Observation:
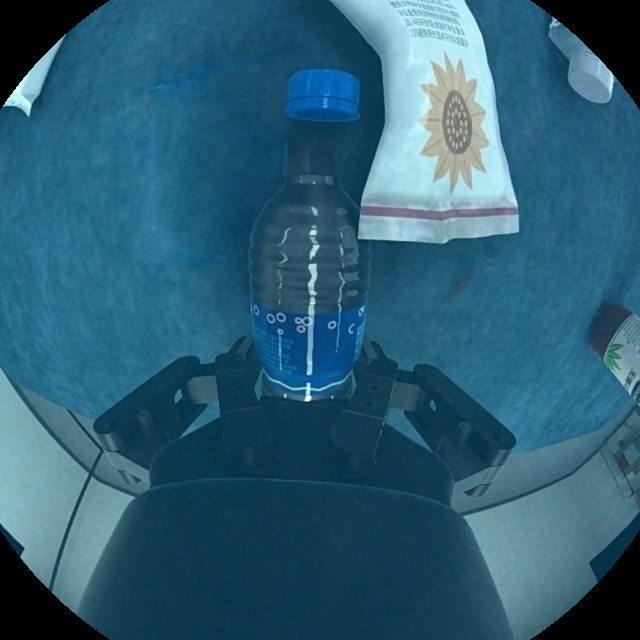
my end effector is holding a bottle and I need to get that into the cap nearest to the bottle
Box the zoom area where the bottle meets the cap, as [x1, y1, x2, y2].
[140, 40, 460, 360]
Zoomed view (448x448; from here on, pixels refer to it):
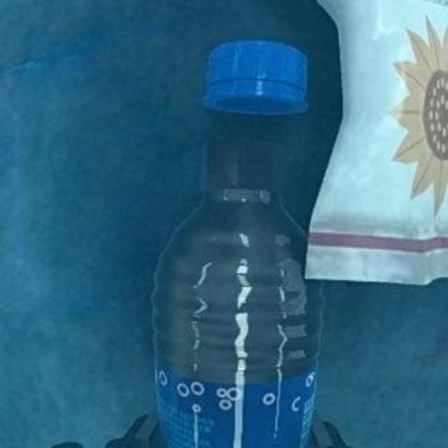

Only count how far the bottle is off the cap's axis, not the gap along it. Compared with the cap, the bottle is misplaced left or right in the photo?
Left

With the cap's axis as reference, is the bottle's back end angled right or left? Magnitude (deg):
0.6° right

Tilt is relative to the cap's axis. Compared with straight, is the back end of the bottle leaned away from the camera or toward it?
Toward the camera

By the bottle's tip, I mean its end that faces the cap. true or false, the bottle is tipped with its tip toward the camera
false

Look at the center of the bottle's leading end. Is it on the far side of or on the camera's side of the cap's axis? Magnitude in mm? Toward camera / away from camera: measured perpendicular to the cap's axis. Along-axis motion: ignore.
Hard to tell from this view: somewhere between 11.0 mm to the camera's side and 0.0 mm. A closer look or another angle would help.

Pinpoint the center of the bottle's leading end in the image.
(243, 147)

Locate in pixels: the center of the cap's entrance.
(255, 105)

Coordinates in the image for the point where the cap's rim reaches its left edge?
(214, 104)

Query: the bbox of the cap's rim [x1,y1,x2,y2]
[215, 97, 295, 112]

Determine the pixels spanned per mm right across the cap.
3.2

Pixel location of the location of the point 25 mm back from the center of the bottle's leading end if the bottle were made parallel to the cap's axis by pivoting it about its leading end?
(240, 224)

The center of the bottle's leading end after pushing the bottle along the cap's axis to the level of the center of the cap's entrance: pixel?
(246, 102)
